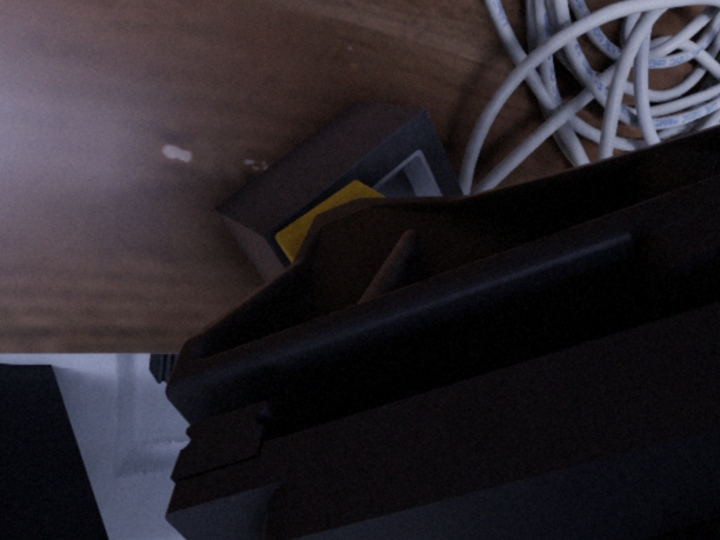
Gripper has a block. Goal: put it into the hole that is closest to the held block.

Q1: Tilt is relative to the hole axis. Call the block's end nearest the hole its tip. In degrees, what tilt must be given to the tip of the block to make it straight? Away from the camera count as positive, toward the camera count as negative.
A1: -6°

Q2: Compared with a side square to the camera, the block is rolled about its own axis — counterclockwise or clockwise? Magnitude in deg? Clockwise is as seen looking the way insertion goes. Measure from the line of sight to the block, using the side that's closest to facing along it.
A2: 16° clockwise

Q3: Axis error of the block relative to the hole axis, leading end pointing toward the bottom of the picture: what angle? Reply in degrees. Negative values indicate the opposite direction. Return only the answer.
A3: -7

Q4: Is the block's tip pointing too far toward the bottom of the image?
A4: No

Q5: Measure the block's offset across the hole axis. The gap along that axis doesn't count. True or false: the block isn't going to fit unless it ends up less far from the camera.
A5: False
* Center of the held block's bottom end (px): [337, 244]
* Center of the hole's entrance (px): [403, 221]
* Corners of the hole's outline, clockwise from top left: [346, 213], [418, 153], [454, 229], [388, 286]
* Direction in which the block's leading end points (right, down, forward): [-0.39, -0.36, 0.85]
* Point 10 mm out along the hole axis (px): [425, 229]
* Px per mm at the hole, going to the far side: 2.8
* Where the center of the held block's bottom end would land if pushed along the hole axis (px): [328, 240]
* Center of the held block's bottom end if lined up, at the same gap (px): [414, 225]
